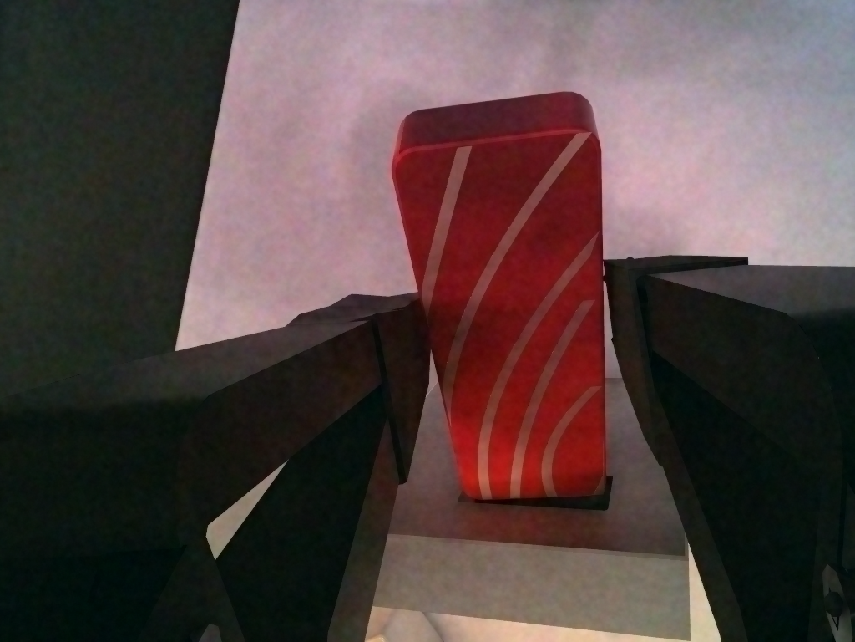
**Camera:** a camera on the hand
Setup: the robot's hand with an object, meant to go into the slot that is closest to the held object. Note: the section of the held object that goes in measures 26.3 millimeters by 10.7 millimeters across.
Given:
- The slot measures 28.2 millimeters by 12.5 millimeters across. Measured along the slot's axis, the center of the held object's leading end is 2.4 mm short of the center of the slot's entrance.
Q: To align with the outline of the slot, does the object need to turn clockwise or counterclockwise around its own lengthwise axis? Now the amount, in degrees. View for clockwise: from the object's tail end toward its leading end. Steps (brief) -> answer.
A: Across its leading end, its midline runs from (469, 478) to (600, 472)
Matched to the slot, that would run from (471, 469) to (601, 482)
So it's rolled about 10° counterclockwise
=> clockwise, 10 degrees
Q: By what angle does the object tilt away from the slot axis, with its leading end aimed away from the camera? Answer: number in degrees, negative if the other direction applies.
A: 24
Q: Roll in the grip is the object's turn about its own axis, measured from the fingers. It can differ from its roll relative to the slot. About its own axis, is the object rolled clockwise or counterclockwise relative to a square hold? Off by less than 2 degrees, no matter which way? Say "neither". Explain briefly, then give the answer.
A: Across its leading end, its midline runs from (469, 478) to (600, 472)
Square in the fingers, that would run from (469, 479) to (600, 472)
So it's rolled about 1° clockwise
=> neither
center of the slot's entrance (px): (535, 488)
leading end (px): (534, 476)
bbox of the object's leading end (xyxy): [469, 450, 604, 502]
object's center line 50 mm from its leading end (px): (510, 272)
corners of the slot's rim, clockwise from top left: (472, 469), (613, 475), (607, 510), (456, 501)
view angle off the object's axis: 36 degrees
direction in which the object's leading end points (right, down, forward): [0.16, 0.74, 0.65]
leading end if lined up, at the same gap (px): (534, 477)
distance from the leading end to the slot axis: 0.5 mm
